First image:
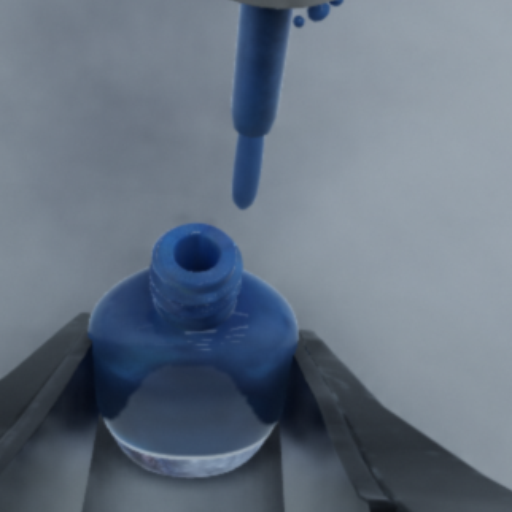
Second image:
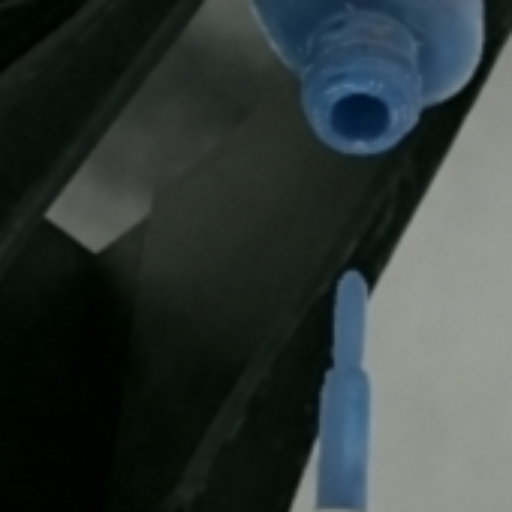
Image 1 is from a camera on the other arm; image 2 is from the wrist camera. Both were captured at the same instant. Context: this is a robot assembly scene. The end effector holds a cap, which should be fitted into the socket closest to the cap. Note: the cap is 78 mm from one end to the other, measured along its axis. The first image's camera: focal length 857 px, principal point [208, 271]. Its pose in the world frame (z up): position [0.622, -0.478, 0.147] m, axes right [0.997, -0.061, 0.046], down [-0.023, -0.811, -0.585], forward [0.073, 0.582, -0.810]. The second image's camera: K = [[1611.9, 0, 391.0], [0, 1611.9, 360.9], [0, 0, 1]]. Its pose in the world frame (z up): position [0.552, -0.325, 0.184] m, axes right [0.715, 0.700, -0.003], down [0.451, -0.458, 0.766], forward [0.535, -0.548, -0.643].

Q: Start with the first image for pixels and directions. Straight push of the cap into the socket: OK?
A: Not yet. Move the cap 5 mm left and 5 mm away from the camera. Then guide it straight in.
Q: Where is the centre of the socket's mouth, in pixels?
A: [196, 252]
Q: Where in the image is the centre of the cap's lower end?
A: [242, 205]
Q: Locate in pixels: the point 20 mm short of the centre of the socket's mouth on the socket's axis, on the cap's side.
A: [202, 148]
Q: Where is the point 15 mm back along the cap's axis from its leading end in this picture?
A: [253, 112]
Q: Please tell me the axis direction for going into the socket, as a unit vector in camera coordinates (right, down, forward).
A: [-0.05, 0.58, 0.81]
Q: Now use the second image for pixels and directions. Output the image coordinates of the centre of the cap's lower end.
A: [353, 275]
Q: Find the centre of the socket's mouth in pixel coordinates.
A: [360, 117]
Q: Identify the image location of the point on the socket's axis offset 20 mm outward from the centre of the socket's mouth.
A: [357, 255]
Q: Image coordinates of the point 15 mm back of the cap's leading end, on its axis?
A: [347, 390]
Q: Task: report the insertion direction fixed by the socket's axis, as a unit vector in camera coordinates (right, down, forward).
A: [0.00, -0.77, 0.64]
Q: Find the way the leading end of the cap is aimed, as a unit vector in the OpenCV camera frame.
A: [0.02, -0.77, 0.63]
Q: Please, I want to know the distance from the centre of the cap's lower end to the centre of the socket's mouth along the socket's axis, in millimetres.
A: 16
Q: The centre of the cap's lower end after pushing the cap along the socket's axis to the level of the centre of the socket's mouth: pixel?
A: [355, 166]
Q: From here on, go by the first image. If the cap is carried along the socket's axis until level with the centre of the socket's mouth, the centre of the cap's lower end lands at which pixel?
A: [233, 284]
